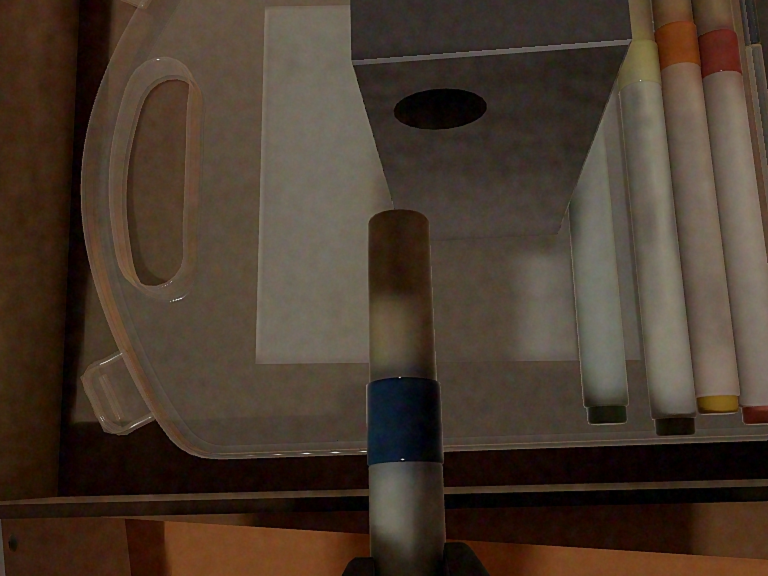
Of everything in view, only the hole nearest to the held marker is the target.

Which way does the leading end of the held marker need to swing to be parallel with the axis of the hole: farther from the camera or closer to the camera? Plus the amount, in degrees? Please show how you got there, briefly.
Leading end at [398, 219]
30 mm back along its center line: [403, 409]
If it were straight, that would be at [404, 411]
The difference has a component of 1.4 px closer to the camera
At about 0.53 px/mm, that's 1.4 / 0.53 = 2.6 mm
Its rear end leans asin(2.6 / 30) = 5° that way, so its leading end points farther from the camera
Final answer: 5° closer
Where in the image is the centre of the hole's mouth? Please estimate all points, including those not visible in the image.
[440, 110]
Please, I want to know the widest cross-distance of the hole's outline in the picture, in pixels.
94
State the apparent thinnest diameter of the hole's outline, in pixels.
41
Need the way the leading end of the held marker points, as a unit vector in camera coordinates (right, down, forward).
[-0.02, -0.95, 0.31]
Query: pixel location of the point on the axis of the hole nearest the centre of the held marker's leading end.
[444, 217]
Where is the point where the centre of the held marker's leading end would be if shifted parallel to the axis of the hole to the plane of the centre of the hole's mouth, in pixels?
[394, 111]
